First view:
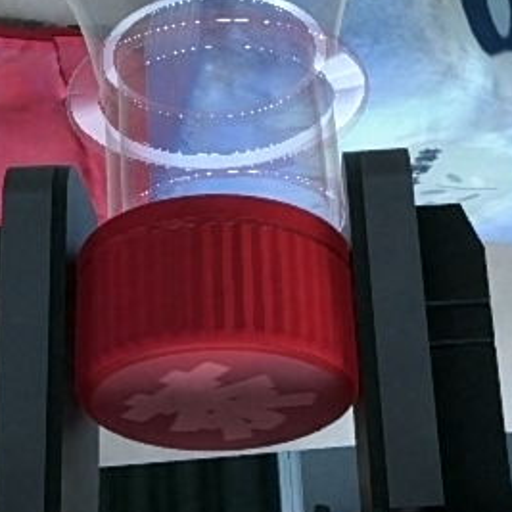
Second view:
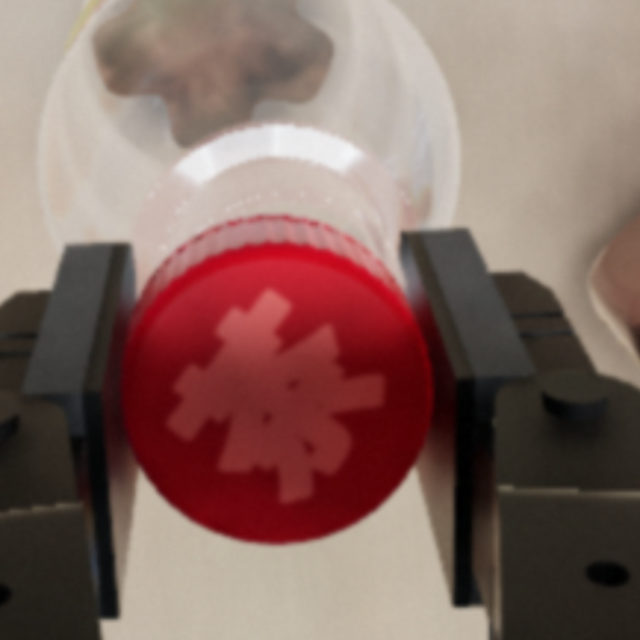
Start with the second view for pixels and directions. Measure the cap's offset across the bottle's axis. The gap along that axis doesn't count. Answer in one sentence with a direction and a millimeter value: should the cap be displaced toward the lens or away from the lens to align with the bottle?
It should be displaced 4 mm toward the lens.
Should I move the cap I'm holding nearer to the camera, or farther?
I should move it nearer.
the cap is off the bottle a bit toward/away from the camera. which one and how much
away, 4 mm
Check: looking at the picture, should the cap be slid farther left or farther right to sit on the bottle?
Farther right
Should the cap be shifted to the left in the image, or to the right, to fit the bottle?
It should be shifted to the right.
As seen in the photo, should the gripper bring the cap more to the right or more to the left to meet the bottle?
It should bring it more to the right.
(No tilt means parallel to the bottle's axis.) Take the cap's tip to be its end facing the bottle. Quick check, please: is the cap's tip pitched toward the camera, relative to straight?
No
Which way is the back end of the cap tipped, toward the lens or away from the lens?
Toward the lens
